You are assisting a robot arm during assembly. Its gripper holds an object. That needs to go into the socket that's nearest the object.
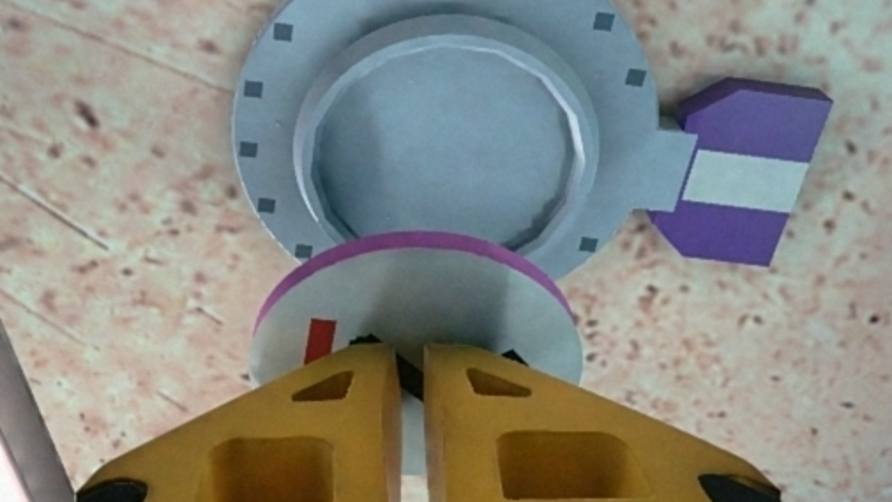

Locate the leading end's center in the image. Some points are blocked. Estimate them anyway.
[414, 351]
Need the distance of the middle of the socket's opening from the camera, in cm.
12.2 cm
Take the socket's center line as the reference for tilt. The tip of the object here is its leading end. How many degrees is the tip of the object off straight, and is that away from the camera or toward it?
6°, toward the camera
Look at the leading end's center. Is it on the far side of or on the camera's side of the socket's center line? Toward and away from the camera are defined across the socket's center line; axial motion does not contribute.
far side
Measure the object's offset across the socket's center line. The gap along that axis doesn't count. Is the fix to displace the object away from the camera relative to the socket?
No
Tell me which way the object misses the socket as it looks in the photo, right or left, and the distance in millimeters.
Left, 6.5 millimeters
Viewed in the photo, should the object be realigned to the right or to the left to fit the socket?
Right
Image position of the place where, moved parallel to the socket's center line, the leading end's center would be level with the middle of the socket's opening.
[409, 203]
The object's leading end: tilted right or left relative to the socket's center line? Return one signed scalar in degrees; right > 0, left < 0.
0
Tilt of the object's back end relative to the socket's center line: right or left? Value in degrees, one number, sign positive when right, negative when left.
0
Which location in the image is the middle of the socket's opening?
[446, 168]
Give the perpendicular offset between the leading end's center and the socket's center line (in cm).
0.89 cm
